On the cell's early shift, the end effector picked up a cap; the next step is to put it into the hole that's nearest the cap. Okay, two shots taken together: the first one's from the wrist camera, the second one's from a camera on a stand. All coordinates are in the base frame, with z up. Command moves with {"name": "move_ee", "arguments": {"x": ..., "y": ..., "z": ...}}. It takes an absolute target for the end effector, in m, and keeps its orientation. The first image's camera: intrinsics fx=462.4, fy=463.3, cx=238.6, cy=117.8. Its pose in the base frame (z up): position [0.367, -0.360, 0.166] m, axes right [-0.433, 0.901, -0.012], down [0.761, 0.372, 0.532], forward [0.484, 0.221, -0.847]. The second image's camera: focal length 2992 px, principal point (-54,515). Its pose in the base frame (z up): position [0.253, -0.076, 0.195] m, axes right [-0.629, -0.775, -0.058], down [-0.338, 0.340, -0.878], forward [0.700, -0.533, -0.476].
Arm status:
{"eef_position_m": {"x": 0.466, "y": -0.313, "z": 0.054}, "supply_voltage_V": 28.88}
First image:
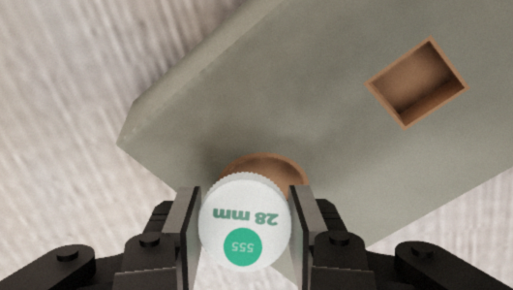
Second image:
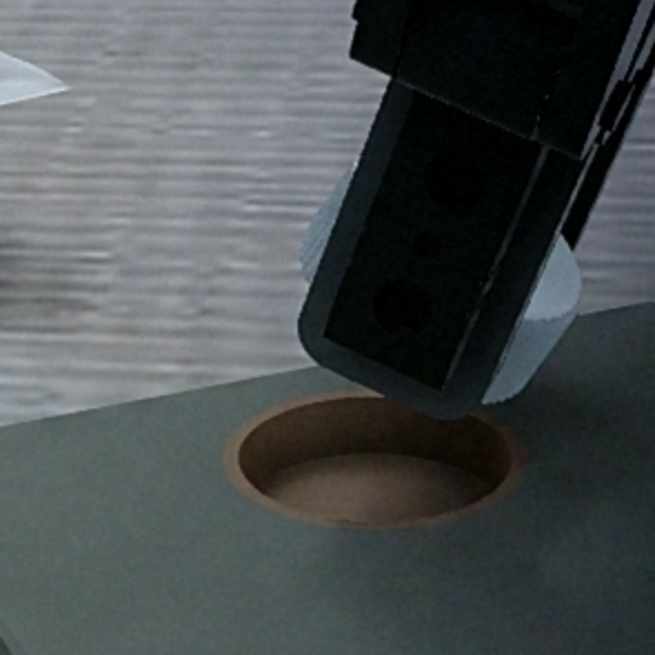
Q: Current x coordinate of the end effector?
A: 0.466 m
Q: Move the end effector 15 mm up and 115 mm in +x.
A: {"name": "move_ee", "arguments": {"x": 0.581, "y": -0.313, "z": 0.069}}
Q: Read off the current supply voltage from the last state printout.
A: 28.88 V
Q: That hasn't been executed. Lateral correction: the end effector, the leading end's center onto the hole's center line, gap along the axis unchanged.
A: {"name": "move_ee", "arguments": {"x": 0.465, "y": -0.306, "z": 0.054}}
